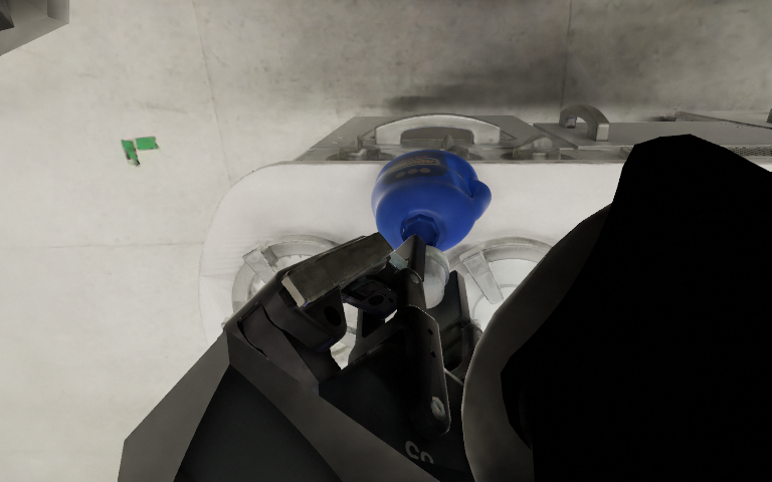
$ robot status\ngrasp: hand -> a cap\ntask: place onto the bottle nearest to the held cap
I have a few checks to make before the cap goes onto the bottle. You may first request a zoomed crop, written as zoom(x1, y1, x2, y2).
zoom(350, 200, 480, 330)
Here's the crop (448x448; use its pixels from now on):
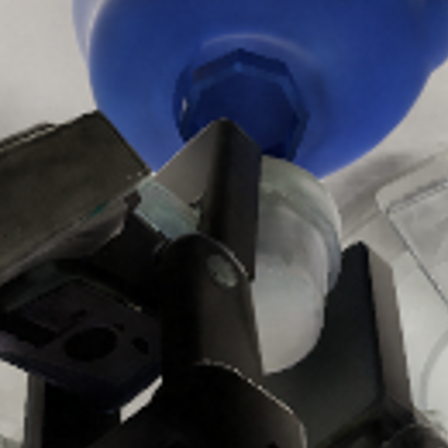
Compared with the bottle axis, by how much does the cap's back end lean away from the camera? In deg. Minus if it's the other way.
7
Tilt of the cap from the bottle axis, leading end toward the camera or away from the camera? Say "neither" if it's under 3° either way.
Toward
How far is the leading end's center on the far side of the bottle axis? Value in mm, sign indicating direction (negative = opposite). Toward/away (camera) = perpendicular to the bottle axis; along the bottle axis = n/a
11.8
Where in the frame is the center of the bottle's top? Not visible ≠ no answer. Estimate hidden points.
[243, 124]
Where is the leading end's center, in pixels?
[256, 225]
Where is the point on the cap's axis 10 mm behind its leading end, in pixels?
[254, 263]
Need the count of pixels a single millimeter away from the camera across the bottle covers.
6.1
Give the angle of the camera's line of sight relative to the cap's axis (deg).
33
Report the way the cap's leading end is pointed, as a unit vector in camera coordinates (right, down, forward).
[0.10, -0.50, 0.86]
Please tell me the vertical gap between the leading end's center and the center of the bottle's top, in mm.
10.7
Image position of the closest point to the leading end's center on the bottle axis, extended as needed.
[242, 151]
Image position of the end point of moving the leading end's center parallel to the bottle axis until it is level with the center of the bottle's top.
[255, 195]
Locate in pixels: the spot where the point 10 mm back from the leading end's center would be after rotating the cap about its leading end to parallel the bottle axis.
[256, 256]
